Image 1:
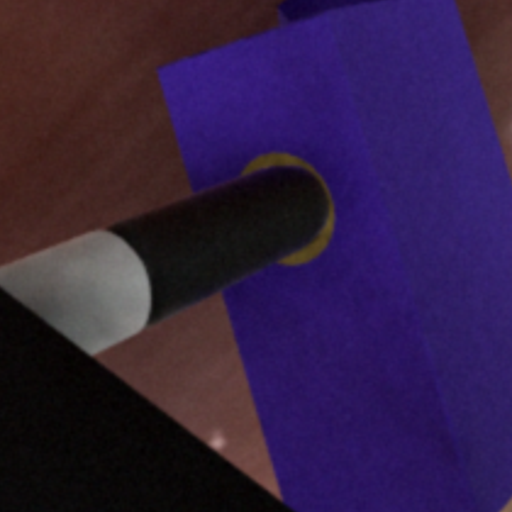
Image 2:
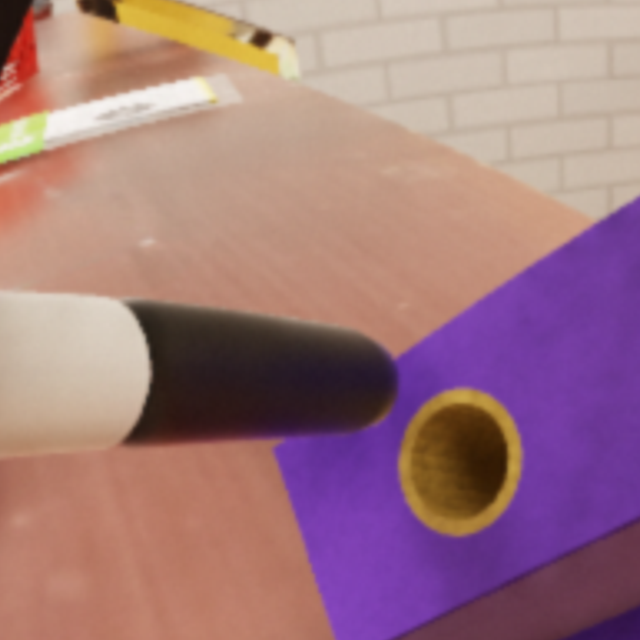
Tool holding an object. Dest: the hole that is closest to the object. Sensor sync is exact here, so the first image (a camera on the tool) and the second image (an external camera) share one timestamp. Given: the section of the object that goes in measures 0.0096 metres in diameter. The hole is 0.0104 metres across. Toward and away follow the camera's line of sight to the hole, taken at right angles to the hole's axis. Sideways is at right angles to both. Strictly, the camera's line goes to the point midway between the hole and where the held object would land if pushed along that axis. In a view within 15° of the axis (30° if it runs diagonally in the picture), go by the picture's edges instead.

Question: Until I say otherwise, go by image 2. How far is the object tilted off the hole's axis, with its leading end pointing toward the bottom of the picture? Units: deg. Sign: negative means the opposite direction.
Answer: -6
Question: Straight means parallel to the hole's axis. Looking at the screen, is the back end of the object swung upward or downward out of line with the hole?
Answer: downward
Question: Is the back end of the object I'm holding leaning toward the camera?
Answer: Yes.
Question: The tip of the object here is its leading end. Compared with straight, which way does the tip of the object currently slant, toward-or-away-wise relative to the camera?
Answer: Away from the camera
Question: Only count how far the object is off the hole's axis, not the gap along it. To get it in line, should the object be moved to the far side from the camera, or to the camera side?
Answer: To the camera side, 5.7 mm.
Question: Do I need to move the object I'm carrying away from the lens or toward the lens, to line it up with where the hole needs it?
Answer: I need to move it toward the lens.
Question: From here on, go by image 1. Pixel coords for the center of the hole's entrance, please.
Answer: (282, 208)
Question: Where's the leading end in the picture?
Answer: (304, 198)
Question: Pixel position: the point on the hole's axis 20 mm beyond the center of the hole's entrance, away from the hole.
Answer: (185, 251)
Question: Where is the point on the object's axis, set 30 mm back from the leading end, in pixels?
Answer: (104, 286)
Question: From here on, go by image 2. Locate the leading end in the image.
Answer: (367, 383)
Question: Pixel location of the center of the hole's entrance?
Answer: (457, 461)
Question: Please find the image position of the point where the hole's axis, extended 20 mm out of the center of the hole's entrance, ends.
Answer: (297, 433)
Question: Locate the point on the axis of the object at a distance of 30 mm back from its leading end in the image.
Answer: (87, 373)
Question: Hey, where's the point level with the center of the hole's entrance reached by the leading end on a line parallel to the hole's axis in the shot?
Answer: (418, 396)
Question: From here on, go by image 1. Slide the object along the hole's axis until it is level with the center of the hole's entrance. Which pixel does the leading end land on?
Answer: (335, 185)
